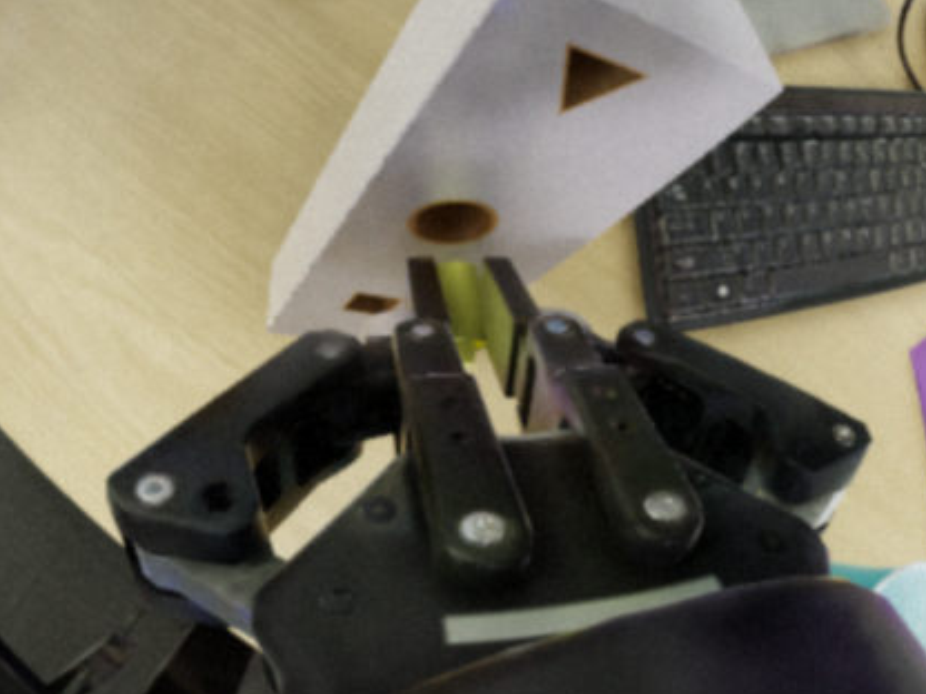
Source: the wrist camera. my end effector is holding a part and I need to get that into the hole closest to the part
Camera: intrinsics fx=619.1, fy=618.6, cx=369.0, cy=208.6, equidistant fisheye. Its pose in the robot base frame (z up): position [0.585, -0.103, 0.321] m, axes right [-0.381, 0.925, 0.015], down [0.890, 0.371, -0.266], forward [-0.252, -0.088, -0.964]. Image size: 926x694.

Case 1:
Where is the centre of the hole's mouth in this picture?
x=453, y=223
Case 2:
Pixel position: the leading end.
x=453, y=270
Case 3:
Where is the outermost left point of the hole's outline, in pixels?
x=412, y=226
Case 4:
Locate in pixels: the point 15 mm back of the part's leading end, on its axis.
x=456, y=321
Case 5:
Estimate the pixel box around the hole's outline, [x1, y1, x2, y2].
[412, 202, 493, 242]
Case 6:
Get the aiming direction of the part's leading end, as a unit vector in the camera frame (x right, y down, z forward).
[-0.01, -0.89, 0.45]
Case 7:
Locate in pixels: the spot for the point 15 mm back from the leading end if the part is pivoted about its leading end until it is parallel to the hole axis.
x=455, y=319
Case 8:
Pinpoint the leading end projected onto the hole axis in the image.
x=454, y=246
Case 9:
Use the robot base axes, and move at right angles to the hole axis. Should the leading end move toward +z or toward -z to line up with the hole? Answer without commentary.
+z
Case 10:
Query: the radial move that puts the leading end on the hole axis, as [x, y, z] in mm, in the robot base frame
[-3.1, -3.1, 14.5]
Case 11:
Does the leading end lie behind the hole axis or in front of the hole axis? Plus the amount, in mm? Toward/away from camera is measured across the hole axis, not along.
15.1 mm behind
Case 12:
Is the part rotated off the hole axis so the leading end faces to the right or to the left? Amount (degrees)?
0.7 degrees left
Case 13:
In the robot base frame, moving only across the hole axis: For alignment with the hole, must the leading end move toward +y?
no
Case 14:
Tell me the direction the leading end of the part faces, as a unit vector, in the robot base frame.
[-0.90, -0.38, -0.19]
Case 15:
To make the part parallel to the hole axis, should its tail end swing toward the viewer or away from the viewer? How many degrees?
4.6 degrees toward
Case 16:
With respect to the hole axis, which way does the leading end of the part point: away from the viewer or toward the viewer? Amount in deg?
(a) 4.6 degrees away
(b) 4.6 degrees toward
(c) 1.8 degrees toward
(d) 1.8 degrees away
b
